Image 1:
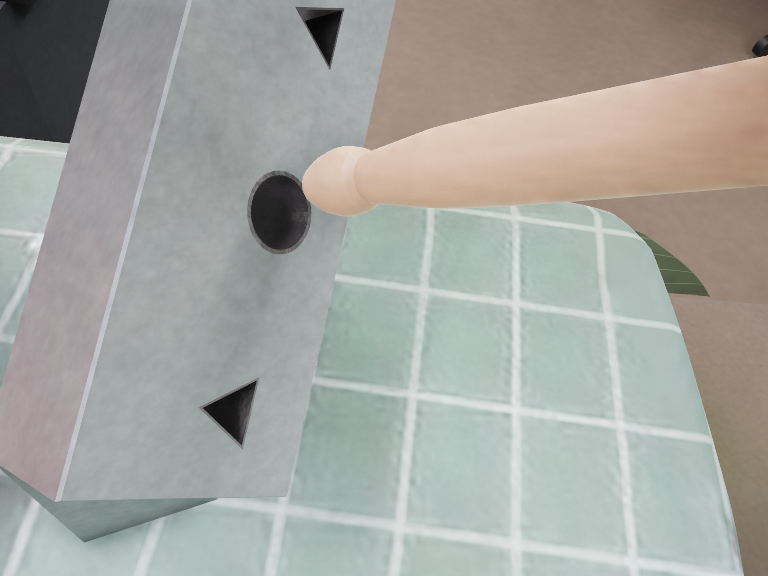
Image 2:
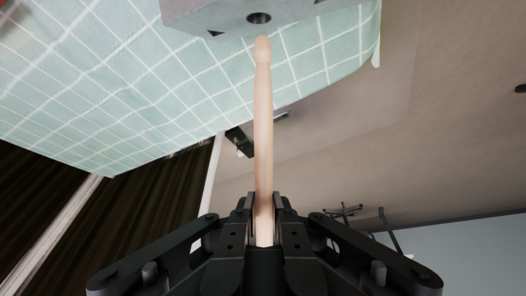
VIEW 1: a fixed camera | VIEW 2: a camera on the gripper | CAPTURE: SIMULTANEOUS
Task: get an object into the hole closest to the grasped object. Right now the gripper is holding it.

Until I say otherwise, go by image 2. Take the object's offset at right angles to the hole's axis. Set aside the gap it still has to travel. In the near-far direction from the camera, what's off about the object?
It's too near the camera.
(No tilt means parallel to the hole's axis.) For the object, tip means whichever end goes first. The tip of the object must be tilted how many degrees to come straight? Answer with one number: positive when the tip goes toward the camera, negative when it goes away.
+5°
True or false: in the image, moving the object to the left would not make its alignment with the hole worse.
True
